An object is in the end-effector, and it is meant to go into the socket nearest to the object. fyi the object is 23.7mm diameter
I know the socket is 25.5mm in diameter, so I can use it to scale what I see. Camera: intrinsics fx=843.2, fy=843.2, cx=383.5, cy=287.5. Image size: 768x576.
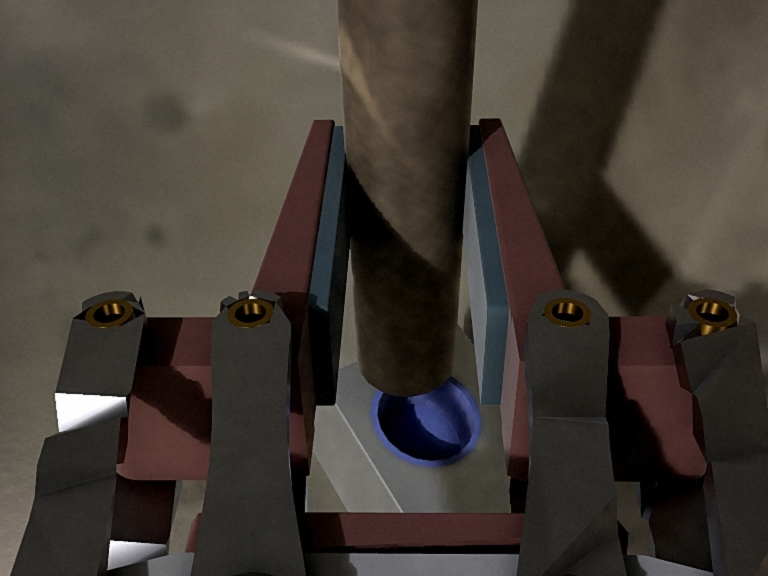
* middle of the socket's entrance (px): (426, 415)
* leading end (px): (406, 361)
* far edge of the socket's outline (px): (439, 376)
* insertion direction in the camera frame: [-0.15, 0.62, 0.77]
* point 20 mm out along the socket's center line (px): (442, 374)
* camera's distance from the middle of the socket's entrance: 22.2 cm
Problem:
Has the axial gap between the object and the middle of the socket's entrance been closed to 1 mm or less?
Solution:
no
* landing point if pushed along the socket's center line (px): (394, 398)
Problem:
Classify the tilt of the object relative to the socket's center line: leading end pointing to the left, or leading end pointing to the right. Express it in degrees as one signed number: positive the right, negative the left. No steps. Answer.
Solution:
10
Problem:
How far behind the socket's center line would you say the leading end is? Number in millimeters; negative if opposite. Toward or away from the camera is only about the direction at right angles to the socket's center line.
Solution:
1.5
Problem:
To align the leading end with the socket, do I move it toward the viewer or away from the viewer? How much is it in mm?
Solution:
1.5 mm toward
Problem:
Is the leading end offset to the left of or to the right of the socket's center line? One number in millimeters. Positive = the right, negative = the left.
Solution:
-9.3
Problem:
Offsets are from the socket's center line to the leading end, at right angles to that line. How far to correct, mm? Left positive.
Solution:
-9.3 mm
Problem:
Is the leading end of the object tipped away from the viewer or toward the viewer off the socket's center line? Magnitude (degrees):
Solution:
1° toward
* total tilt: 11°
